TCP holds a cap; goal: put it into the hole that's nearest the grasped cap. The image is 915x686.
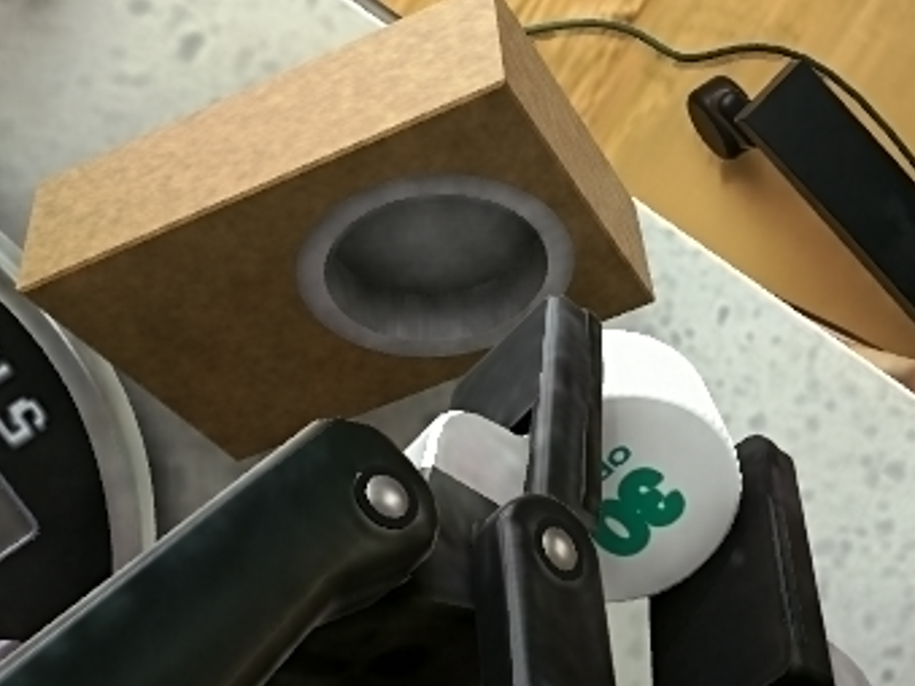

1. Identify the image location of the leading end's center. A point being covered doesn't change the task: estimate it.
(599,434)
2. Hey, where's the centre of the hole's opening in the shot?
(437,271)
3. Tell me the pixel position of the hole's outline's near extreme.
(424,194)
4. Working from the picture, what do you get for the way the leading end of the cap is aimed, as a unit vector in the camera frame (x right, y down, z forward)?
[-0.17, -0.36, 0.92]
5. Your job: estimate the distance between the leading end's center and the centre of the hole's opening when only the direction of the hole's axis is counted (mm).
32.9 mm
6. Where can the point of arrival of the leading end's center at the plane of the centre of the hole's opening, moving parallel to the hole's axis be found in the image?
(569,246)
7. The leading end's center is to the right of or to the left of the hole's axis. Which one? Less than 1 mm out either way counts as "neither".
Right
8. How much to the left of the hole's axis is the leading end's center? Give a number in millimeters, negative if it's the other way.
-19.5
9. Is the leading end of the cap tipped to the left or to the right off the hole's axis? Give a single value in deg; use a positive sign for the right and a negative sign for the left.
-3
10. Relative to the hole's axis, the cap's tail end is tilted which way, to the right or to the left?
Right
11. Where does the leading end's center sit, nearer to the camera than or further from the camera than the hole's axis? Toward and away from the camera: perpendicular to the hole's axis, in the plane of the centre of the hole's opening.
Nearer
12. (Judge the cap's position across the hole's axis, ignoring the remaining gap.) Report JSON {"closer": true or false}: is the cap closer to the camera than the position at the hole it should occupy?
{"closer": true}
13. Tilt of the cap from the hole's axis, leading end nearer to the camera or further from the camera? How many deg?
Further, 25°
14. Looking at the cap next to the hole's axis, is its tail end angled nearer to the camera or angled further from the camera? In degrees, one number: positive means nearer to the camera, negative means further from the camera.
25
